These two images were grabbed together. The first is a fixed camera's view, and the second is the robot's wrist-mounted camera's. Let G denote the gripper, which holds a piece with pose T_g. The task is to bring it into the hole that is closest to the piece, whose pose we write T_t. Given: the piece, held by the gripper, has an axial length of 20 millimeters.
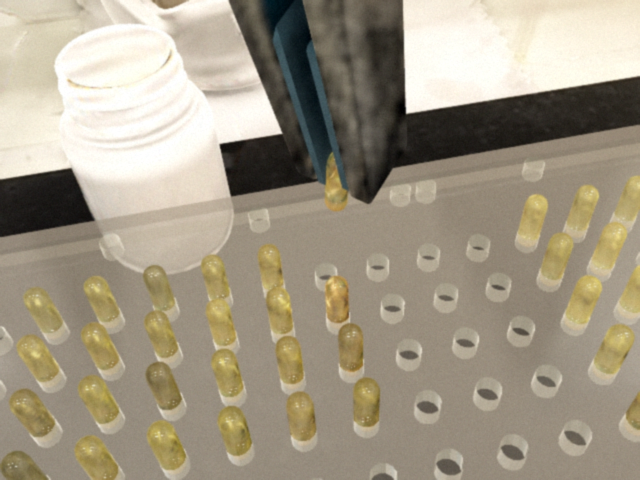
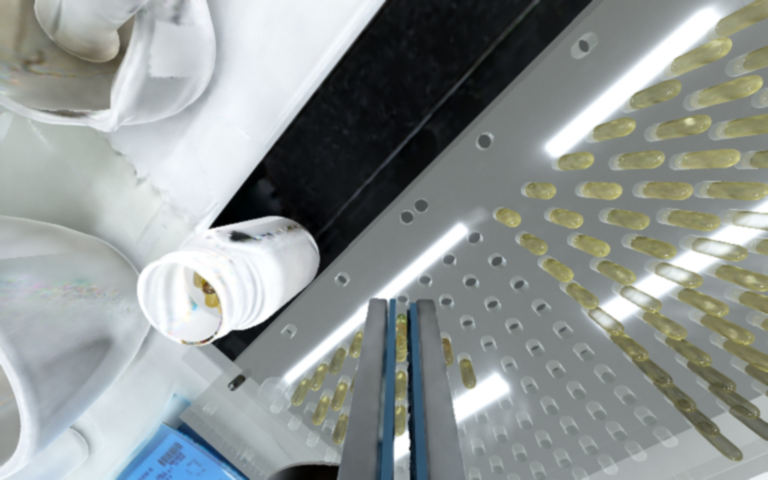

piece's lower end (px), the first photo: (335, 207)
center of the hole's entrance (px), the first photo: (325, 271)
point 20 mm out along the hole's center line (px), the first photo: (322, 222)
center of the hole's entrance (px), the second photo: (402, 301)
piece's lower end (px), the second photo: (401, 317)
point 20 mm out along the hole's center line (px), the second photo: (398, 323)
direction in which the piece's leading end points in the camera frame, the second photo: [0.06, -0.24, 0.97]
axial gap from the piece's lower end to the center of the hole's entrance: 2.25 cm
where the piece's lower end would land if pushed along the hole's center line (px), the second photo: (405, 293)
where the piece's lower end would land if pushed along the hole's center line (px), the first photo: (338, 263)

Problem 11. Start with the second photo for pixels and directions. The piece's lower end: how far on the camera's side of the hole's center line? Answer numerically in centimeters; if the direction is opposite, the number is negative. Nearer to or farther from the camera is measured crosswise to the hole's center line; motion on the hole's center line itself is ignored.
0.45

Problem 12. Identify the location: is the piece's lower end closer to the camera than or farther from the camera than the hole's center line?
closer

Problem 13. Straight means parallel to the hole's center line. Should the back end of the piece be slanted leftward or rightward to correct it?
It should be slanted leftward.

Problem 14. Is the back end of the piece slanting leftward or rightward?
It slants rightward.

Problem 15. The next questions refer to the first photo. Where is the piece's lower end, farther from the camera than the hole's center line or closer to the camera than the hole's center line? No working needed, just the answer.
farther

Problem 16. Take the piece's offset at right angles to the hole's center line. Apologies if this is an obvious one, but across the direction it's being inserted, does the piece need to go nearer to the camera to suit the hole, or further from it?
nearer

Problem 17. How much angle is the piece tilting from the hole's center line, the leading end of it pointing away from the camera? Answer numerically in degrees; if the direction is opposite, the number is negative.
3.0
